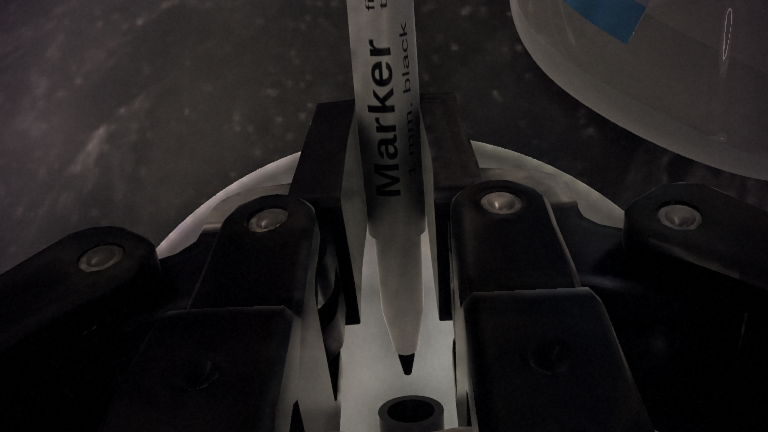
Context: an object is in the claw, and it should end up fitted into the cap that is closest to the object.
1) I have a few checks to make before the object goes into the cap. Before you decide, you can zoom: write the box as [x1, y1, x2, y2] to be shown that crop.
[260, 192, 500, 432]
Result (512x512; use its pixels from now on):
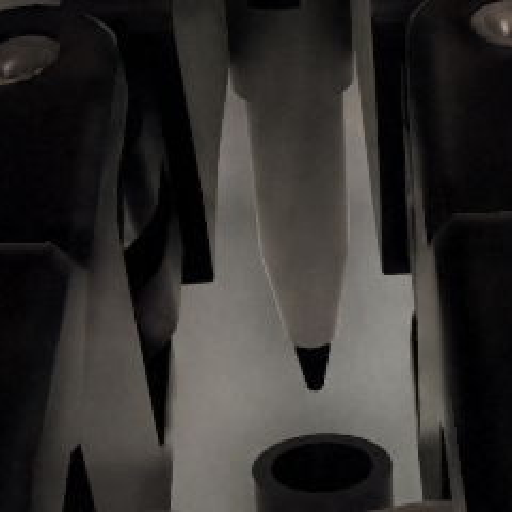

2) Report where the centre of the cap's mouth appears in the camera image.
(321, 466)

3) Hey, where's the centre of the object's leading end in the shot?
(315, 390)

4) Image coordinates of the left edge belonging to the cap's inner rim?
(270, 469)

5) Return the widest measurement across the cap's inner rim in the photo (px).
102 px

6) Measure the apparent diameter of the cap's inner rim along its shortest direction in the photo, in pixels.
50 px

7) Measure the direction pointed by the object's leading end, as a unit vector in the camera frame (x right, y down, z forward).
[0.07, 0.88, 0.46]

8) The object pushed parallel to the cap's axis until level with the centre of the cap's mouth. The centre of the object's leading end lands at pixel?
(317, 418)

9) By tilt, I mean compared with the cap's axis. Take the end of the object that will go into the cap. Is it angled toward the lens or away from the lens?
Away from the lens

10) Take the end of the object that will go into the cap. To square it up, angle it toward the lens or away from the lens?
Toward the lens

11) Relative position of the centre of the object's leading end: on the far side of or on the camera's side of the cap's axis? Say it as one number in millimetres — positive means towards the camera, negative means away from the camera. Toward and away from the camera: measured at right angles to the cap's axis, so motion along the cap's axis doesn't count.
-9.7

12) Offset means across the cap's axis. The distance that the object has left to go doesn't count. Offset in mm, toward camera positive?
-9.7 mm
